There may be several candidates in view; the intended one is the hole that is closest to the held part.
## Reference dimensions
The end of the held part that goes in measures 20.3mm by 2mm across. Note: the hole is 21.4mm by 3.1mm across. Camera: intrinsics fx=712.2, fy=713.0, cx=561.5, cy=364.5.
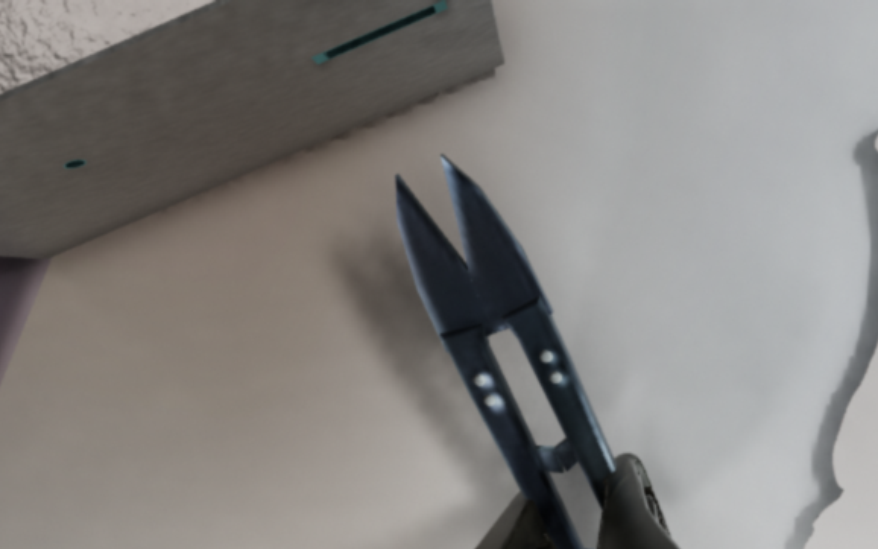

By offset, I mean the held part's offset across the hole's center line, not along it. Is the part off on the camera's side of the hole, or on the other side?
the other side
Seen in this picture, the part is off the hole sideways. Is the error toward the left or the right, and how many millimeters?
Toward the left, 2.9 mm
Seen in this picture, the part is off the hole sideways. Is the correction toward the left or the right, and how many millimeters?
Toward the right, 2.9 mm
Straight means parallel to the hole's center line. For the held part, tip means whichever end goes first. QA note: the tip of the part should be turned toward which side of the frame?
Right
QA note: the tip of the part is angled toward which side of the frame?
Left
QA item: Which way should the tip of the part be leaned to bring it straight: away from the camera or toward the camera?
The tip should be leaned 14.1° away from the camera.
